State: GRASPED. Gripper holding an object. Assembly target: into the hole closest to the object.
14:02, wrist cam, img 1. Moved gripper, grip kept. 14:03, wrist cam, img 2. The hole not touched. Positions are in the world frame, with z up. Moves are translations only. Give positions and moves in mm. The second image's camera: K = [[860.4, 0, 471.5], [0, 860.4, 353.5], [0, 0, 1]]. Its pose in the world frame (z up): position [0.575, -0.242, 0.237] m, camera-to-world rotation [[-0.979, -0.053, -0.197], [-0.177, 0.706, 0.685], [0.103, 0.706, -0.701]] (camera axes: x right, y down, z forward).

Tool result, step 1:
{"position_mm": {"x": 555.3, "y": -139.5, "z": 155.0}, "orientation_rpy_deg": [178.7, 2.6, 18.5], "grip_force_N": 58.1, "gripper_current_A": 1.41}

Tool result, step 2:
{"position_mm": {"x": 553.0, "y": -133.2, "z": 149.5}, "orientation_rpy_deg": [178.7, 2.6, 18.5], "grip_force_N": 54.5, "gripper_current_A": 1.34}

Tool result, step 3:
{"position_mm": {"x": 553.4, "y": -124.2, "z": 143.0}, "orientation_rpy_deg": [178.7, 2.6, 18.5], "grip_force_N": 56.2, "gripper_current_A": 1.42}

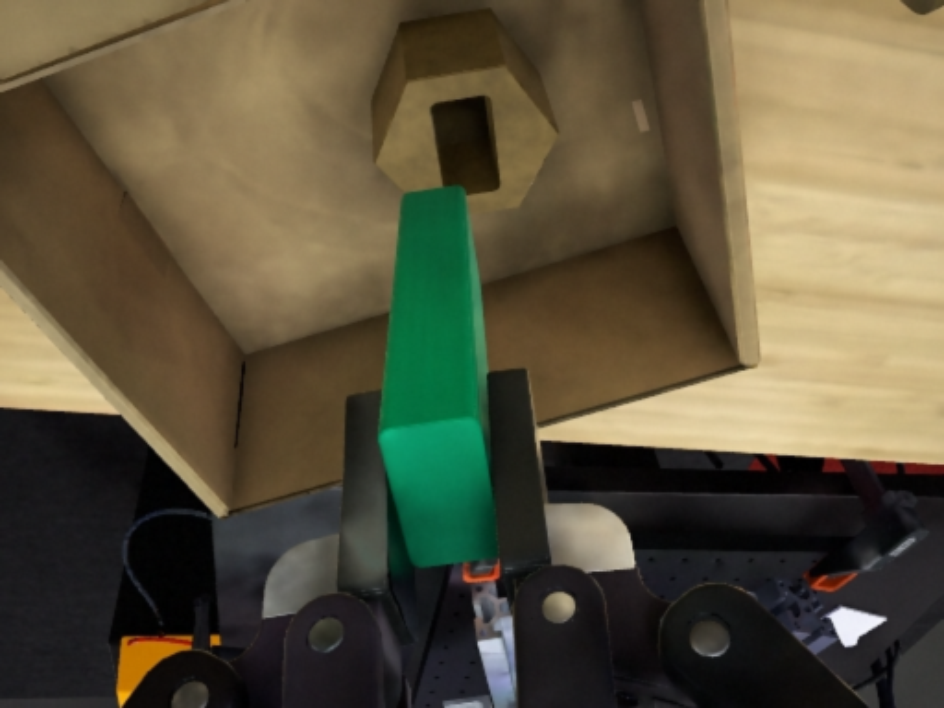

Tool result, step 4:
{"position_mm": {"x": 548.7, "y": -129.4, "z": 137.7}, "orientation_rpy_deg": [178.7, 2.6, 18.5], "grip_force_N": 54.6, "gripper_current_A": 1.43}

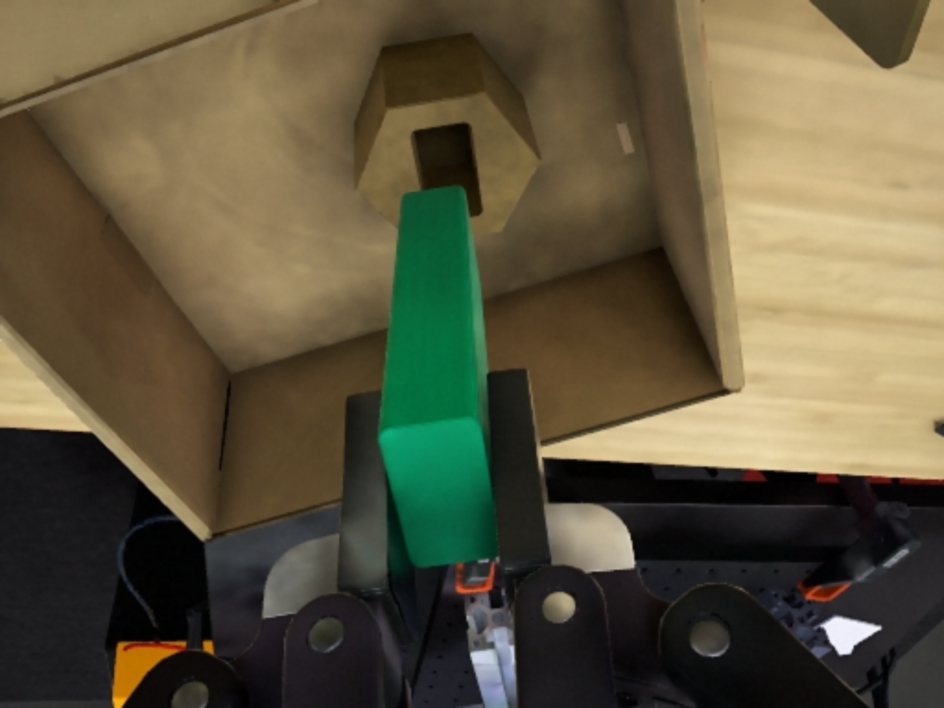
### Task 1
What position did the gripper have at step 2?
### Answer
{"x": 553.0, "y": -133.2, "z": 149.5}
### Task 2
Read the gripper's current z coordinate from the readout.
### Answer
137.7 mm
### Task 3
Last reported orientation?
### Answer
[178.7, 2.6, 18.5]
